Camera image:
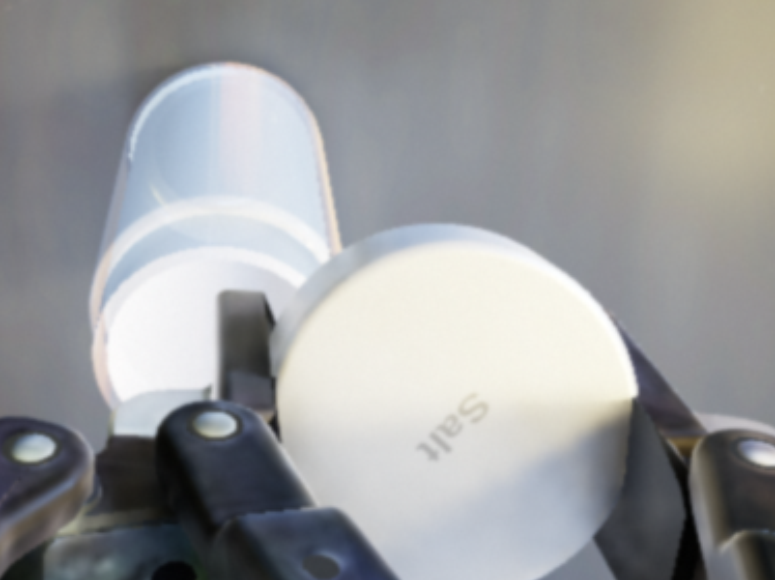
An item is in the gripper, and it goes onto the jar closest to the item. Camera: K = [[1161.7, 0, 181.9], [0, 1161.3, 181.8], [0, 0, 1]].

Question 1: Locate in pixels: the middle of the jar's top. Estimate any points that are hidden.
(218, 321)
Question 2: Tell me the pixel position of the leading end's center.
(431, 392)
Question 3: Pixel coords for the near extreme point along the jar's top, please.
(202, 205)
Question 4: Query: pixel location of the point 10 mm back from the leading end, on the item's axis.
(447, 418)
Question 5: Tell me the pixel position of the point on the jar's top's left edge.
(93, 333)
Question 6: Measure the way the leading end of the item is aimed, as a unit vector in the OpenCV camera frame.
[0.01, -0.14, 0.99]
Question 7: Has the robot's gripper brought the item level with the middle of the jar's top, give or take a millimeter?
No
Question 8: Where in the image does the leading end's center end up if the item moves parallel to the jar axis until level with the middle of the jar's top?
(394, 255)
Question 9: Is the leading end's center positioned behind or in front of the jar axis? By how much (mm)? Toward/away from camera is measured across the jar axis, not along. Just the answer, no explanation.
8.8 mm in front
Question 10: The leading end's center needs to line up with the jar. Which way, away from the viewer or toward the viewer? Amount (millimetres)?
8.8 mm away
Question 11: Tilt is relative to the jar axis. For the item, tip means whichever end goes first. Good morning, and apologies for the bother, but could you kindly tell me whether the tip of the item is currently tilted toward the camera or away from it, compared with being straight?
Away
